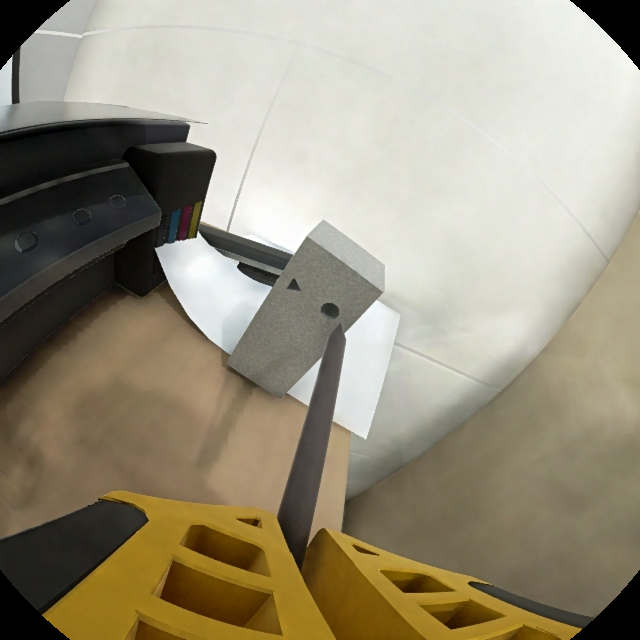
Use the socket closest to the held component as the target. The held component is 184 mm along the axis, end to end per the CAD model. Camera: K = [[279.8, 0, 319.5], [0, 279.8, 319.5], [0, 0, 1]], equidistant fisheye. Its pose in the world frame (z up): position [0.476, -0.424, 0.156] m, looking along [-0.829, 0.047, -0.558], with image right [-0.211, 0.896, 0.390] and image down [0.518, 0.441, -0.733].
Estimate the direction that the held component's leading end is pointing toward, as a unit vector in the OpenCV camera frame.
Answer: [0.17, -0.48, 0.86]

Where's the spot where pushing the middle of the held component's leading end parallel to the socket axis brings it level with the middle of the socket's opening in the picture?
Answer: (343, 311)

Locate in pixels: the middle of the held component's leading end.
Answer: (340, 323)

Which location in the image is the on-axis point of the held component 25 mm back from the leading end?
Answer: (333, 354)

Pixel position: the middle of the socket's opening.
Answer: (329, 311)

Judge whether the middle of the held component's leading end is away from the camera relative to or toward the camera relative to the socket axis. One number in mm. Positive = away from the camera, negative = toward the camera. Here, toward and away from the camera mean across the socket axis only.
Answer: -2

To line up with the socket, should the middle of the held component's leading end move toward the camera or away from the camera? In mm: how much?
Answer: away, 2 mm

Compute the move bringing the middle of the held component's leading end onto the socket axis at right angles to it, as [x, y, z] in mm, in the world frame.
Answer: [0.0, -6.4, -3.5]

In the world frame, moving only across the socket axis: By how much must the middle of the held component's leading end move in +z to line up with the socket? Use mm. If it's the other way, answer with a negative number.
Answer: -3

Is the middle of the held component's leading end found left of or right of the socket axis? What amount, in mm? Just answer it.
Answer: right, 7 mm

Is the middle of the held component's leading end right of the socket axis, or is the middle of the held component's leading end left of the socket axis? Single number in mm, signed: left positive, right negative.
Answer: -7

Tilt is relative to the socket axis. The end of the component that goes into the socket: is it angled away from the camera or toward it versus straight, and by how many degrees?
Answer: Away from the camera, 3.3°

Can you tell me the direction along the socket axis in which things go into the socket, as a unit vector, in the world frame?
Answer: [-1.00, 0.00, 0.00]

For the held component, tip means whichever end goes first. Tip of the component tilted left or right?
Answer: Left

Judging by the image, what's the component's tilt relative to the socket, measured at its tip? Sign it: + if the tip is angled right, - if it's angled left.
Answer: -1.8°

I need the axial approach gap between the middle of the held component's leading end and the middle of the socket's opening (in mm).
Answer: 12 mm

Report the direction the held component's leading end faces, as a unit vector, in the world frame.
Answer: [-1.00, -0.02, -0.06]
